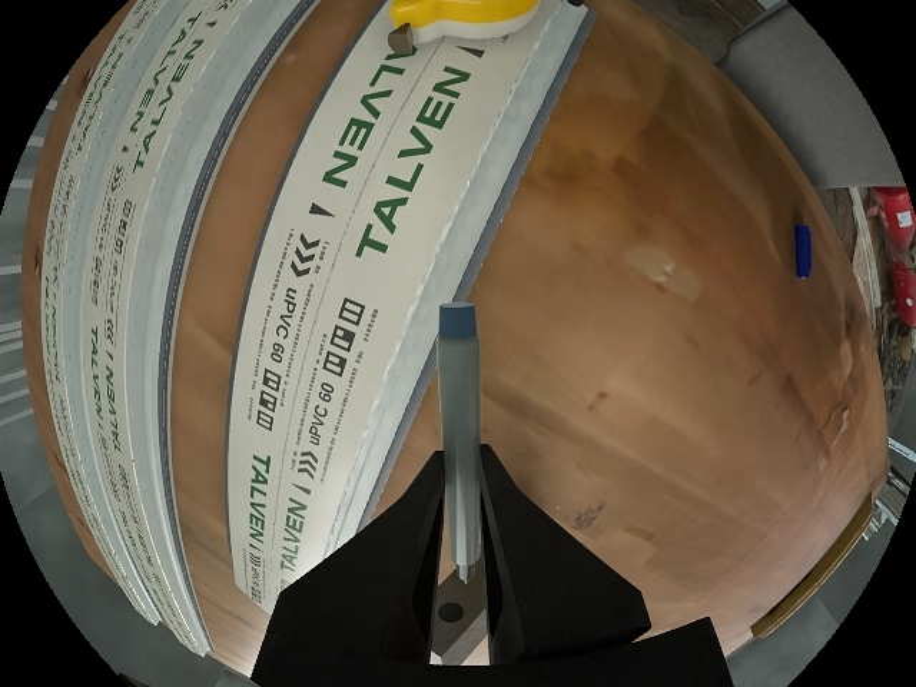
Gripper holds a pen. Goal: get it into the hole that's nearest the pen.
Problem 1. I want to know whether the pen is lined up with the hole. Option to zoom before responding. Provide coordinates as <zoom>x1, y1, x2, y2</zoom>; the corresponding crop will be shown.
<zoom>410, 510, 560, 660</zoom>
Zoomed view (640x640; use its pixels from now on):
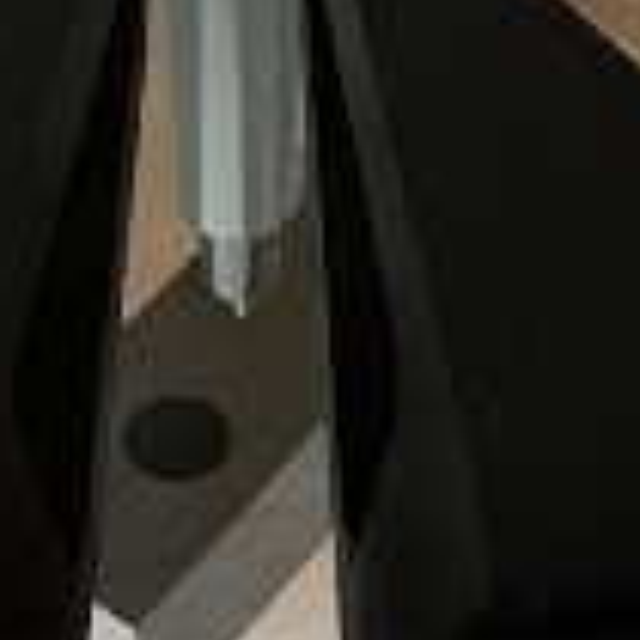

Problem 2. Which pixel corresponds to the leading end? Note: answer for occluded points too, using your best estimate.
[241, 310]

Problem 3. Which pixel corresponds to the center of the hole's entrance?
[177, 438]

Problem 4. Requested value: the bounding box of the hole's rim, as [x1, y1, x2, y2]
[121, 395, 233, 482]

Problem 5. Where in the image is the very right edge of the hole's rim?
[233, 437]

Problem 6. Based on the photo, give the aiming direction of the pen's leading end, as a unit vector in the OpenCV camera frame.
[0.03, 0.97, 0.26]

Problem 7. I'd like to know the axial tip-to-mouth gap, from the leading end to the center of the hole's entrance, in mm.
38 mm

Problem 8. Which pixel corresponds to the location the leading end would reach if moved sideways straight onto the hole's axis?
[169, 298]

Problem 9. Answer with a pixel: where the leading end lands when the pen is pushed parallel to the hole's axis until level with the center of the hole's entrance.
[239, 449]

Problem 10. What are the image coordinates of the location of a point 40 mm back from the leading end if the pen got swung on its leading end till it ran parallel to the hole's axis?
[242, 96]

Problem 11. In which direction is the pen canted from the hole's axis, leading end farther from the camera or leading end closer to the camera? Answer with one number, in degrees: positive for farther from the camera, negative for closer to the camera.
0

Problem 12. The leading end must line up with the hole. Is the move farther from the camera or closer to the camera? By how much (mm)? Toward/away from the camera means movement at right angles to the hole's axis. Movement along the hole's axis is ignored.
Farther, 2 mm

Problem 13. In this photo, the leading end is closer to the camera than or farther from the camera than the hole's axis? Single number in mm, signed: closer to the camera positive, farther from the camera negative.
2

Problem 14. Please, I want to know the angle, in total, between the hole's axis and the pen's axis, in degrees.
1°
